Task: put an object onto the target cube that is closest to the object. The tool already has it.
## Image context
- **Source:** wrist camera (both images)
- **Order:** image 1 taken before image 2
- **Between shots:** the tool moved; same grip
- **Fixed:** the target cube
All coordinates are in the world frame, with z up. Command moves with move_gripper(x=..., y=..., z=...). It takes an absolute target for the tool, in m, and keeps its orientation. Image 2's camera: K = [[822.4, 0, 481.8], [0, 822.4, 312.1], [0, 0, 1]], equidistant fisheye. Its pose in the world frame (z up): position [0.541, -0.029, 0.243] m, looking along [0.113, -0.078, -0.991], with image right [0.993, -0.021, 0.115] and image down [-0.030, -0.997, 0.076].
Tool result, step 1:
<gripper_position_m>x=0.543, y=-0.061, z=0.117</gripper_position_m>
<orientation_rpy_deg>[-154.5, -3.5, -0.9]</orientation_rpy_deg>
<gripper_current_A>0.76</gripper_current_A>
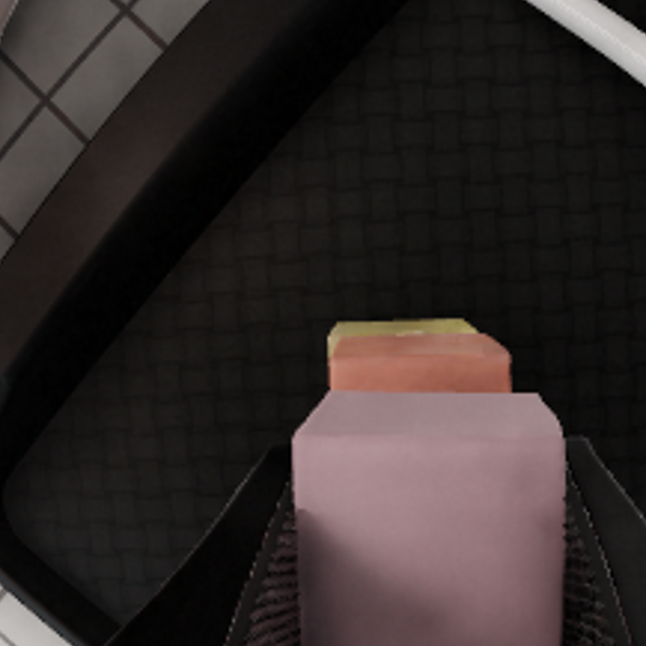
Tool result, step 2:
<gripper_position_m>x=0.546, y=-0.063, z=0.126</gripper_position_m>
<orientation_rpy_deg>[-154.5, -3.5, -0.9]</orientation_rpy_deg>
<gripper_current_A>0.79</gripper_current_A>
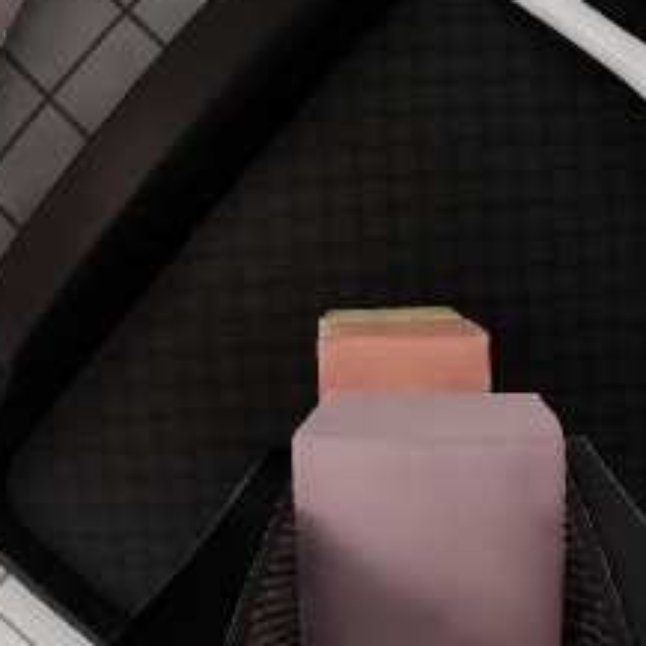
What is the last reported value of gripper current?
0.79 A

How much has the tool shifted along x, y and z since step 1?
x=0.003, y=-0.002, z=0.009

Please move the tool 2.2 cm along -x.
move_gripper(x=0.524, y=-0.063, z=0.126)
